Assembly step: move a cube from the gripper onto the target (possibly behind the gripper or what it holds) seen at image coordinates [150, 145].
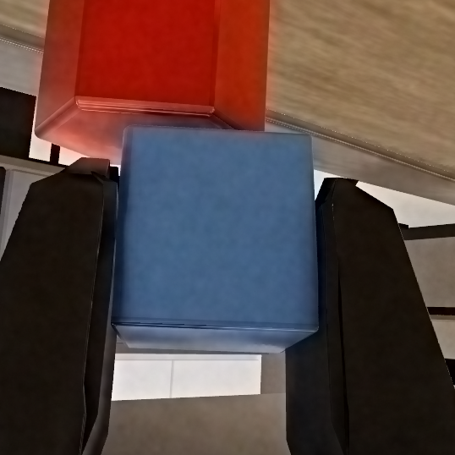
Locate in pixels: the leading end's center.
(212, 166)

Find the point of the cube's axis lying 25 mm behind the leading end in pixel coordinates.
(207, 315)

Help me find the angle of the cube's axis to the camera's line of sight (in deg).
68 degrees

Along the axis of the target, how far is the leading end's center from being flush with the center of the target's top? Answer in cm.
0.52 cm

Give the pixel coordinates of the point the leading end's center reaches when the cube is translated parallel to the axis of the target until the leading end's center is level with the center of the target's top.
(214, 136)

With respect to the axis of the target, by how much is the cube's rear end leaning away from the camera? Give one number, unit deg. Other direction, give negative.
-8

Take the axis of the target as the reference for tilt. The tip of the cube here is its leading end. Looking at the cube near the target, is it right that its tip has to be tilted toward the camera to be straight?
Yes

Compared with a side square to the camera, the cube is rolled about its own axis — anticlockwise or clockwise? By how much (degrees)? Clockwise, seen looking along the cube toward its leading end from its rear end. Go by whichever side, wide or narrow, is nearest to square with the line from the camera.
clockwise, 3 degrees

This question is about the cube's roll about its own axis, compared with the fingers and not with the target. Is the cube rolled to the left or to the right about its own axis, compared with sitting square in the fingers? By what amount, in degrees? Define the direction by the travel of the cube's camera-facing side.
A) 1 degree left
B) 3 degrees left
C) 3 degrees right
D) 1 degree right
B

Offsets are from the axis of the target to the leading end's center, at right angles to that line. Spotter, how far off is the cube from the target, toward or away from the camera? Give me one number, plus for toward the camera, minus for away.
+8.2 mm

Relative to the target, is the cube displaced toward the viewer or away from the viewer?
Toward the viewer

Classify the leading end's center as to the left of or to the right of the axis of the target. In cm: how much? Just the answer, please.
right, 1.12 cm

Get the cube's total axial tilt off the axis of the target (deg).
9 degrees
